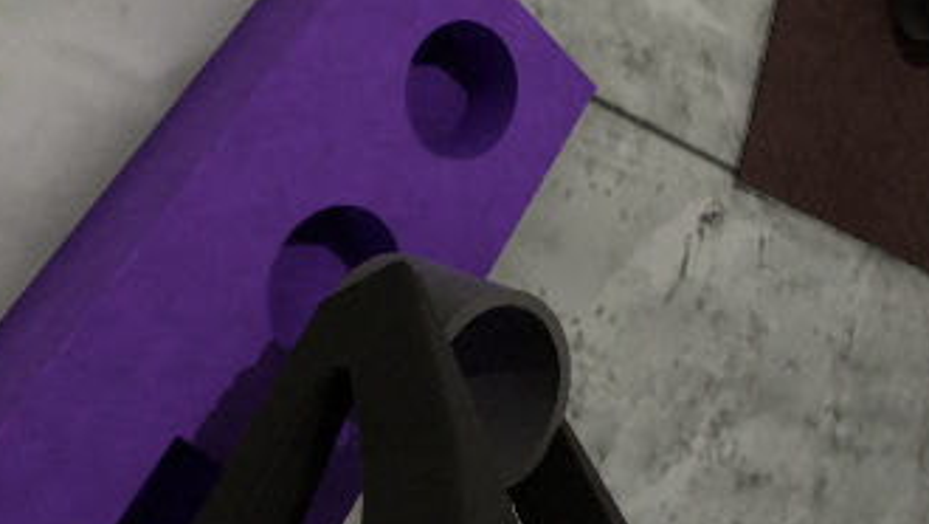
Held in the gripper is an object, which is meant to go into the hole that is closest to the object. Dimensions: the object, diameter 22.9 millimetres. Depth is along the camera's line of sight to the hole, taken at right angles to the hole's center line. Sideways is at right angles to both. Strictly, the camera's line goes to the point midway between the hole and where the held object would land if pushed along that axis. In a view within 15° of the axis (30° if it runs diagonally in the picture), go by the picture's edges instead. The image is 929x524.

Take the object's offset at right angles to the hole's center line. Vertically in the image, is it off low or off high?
Low

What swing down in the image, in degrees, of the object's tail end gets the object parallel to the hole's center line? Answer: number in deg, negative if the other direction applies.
0

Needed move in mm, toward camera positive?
-2.8 mm

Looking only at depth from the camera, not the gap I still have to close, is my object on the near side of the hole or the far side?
It's on the near side.
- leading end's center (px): (387, 340)
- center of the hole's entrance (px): (336, 284)
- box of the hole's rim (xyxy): [266, 204, 401, 365]
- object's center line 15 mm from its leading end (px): (453, 370)
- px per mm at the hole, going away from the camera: 5.5
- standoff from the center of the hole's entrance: 21.5 mm
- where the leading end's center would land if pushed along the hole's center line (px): (311, 305)
